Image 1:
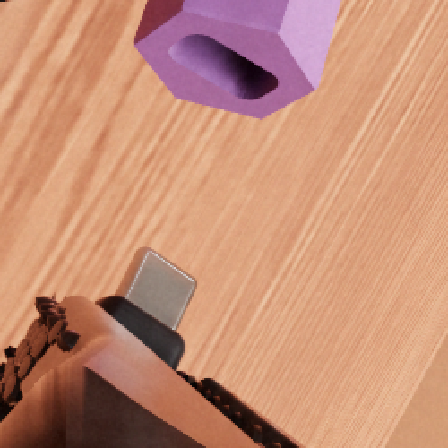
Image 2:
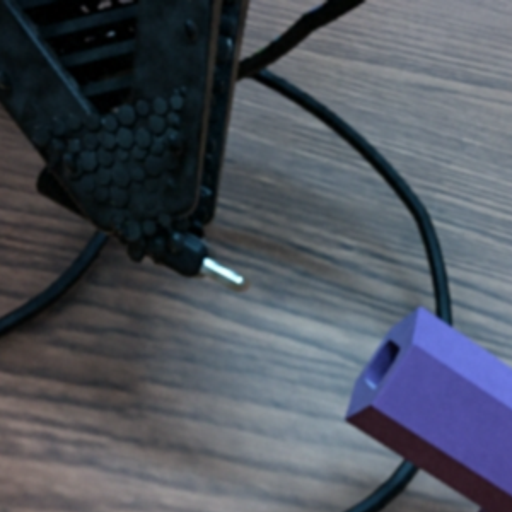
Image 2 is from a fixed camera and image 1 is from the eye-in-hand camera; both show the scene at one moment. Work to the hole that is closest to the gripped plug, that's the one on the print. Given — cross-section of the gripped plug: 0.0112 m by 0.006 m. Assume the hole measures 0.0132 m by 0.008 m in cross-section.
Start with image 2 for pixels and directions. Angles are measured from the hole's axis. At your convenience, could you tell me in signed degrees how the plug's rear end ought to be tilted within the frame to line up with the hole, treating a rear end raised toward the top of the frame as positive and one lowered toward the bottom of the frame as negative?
+4°
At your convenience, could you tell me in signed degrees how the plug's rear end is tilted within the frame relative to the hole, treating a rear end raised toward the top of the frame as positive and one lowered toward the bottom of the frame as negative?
-4°
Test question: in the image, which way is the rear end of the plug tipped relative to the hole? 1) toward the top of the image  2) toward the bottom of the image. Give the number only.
2
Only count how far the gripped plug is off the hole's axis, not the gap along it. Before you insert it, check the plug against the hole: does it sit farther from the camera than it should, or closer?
Closer
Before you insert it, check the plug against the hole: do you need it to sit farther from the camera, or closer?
Farther
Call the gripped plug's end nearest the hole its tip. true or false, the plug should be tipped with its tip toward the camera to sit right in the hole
false
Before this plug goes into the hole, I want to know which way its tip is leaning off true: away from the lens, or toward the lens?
Toward the lens
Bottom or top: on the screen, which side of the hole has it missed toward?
bottom
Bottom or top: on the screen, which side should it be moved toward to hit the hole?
top
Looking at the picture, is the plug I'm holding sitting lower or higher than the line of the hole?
lower
